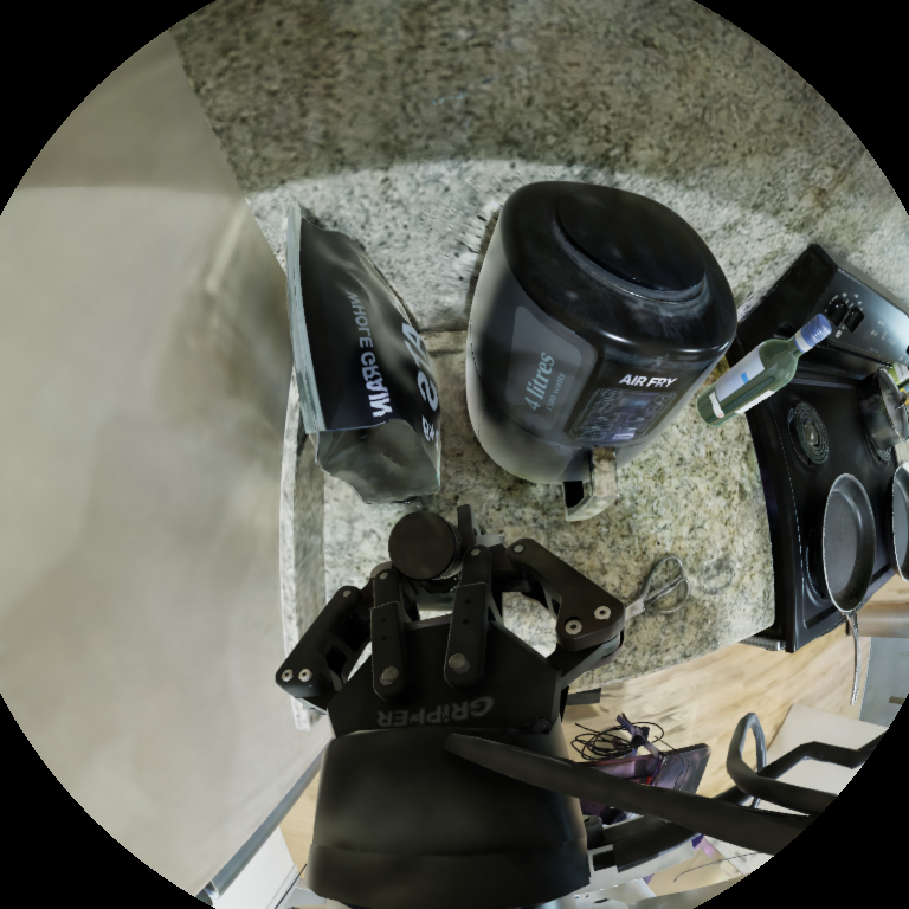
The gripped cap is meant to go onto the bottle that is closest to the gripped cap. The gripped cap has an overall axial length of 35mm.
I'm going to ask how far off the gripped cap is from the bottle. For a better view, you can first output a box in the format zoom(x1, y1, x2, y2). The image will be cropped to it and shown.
zoom(370, 470, 530, 630)
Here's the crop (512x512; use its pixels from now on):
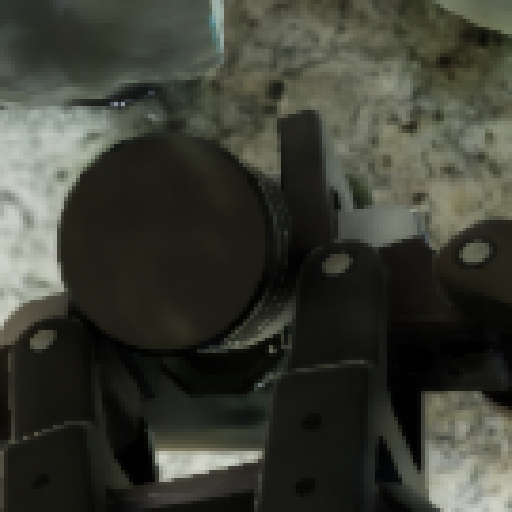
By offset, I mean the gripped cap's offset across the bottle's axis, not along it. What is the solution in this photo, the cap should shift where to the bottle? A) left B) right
A
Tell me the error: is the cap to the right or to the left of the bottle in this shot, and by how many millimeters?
To the right, 2.4 millimeters
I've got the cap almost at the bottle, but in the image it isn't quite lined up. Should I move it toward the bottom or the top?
bottom
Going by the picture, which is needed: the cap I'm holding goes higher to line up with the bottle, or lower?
lower
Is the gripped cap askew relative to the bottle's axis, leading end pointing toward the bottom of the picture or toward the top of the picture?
Down
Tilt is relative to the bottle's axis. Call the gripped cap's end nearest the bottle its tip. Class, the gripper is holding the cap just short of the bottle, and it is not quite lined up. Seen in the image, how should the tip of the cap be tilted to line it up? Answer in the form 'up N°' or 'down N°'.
up 2°
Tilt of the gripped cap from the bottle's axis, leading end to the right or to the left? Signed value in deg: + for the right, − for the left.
10
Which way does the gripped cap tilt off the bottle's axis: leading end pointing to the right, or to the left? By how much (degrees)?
Right, 10°
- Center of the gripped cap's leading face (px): [222, 255]
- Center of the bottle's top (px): [213, 329]
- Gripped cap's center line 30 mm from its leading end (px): [172, 244]
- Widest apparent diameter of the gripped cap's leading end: 186 px
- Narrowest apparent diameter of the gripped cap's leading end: 182 px
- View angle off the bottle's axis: 5°
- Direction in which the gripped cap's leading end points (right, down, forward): [0.19, 0.31, 0.93]
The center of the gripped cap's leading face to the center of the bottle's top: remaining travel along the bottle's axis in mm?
Hard to tell when looking along the axis: probably 0 to 22 mm. A side view would settle it.
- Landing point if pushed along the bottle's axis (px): [227, 257]
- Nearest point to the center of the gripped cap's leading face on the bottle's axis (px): [207, 334]
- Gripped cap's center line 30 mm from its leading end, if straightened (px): [210, 251]
